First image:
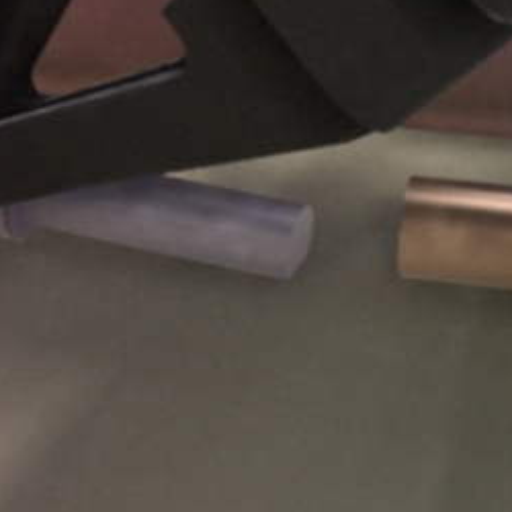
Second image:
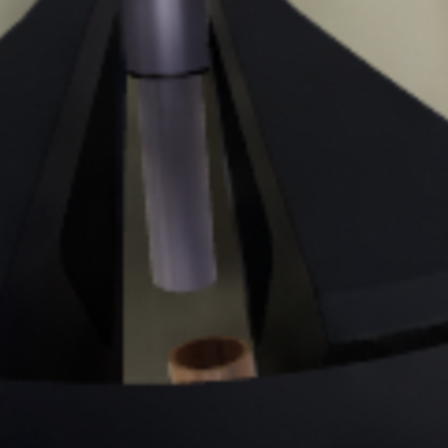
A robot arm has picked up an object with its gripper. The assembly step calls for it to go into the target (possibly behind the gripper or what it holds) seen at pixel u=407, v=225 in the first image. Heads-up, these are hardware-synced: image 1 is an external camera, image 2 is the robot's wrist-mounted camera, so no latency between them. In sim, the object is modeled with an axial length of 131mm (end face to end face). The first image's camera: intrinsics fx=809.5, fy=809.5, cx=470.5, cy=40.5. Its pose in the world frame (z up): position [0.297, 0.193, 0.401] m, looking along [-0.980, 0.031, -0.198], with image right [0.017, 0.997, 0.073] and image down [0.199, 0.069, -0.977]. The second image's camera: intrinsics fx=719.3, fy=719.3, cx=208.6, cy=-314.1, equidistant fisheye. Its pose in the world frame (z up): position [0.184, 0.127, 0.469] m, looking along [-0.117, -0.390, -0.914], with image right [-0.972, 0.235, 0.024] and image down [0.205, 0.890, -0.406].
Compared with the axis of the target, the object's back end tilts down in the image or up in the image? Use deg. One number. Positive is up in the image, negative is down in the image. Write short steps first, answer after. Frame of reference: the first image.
Leading end at (299, 242)
30 mm back along its center line: (90, 199)
If it were straight, that would be at (81, 219)
The difference has a component of 20.9 px up in the image
At about 7.65 px/mm, that's 20.9 / 7.65 = 2.7 mm
Its back end leans asin(2.7 / 30) = 5° that way, so its leading end points down in the image
So: +5
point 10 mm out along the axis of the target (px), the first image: (332, 217)
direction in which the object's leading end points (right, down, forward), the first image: [0.98, 0.17, -0.12]
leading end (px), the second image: (184, 278)
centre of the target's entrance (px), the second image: (208, 353)
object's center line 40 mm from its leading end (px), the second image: (166, 53)
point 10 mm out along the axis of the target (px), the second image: (200, 304)
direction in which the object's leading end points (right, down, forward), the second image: [0.07, 0.94, -0.34]
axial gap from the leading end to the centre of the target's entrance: 13.8 mm
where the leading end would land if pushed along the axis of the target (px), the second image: (196, 346)
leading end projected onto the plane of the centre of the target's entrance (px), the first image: (403, 253)

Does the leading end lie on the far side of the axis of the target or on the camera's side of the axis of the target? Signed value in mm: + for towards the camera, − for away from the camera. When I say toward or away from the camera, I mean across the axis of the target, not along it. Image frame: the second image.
-3.2

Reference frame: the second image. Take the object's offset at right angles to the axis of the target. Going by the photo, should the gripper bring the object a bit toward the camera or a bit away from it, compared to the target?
A bit toward the camera, 3.2 mm.
